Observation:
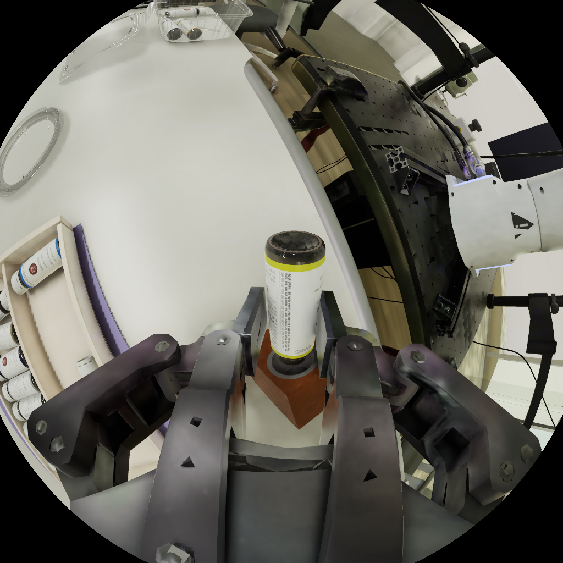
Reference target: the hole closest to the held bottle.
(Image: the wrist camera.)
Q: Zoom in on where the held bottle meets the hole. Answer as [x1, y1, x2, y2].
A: [190, 230, 390, 430]
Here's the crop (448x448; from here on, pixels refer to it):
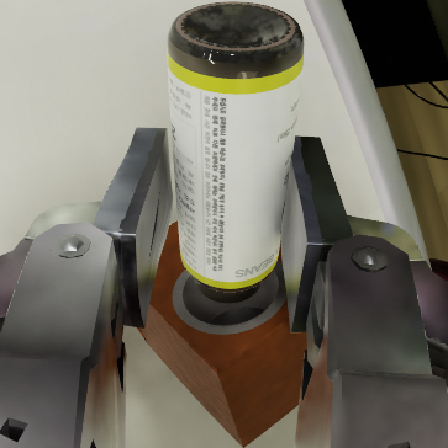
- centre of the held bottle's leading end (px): x=228, y=274
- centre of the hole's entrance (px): x=230, y=287
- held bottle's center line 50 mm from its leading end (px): x=233, y=119
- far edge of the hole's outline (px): x=222, y=256
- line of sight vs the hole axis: 43.5°
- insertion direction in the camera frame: [0.19, 0.88, 0.44]
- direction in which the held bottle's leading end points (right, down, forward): [0.01, 0.82, 0.57]
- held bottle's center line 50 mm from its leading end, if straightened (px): x=188, y=104
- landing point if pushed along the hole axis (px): x=231, y=288

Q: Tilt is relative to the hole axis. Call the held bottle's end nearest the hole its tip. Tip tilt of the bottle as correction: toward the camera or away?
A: As correction, the tip should be tilted 9.8° toward the camera.

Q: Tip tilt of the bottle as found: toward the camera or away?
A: As found, the tip is tilted 9.8° away from the camera.

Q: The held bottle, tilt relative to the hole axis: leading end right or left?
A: left

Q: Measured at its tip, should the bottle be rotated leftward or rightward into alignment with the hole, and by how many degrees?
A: Rightward, 8.9°

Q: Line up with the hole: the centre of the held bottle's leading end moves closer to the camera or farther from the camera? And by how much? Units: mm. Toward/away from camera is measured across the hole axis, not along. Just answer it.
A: farther, 0.3 mm

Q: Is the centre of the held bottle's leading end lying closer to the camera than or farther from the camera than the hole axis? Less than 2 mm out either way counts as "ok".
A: ok
